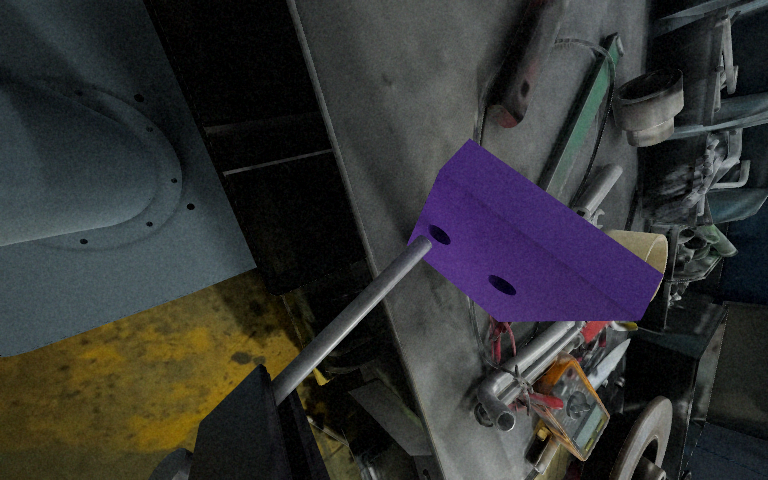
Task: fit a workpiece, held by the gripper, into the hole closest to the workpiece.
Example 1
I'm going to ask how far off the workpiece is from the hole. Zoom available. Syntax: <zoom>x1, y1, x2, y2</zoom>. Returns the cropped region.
<zoom>370, 200, 480, 310</zoom>
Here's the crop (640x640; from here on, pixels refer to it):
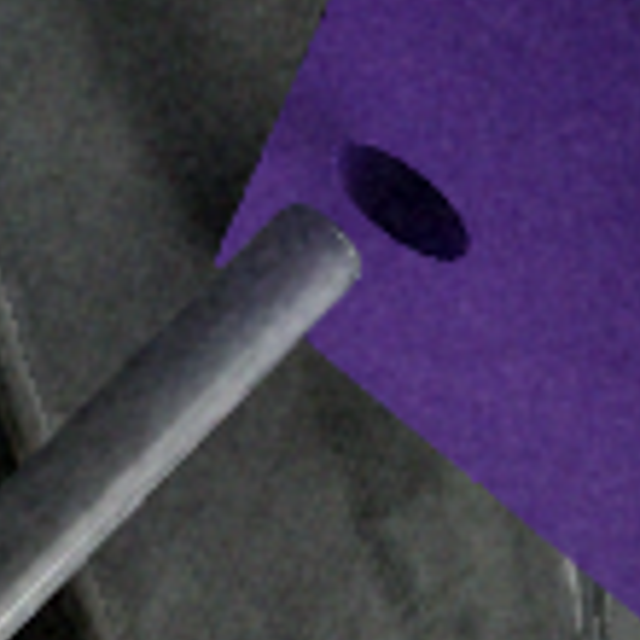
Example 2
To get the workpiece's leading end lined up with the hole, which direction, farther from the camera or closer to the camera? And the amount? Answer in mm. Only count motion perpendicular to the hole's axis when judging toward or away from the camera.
Closer, 1.5 mm
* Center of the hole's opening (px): (399, 202)
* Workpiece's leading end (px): (328, 234)
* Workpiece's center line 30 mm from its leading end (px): (93, 471)
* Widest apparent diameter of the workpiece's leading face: 101 px
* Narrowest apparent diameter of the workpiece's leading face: 38 px
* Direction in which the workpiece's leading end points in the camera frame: [0.70, -0.66, 0.26]
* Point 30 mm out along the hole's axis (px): (182, 454)
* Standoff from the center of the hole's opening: 6.0 mm
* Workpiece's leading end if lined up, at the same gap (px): (357, 250)
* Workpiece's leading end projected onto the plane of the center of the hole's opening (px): (369, 187)
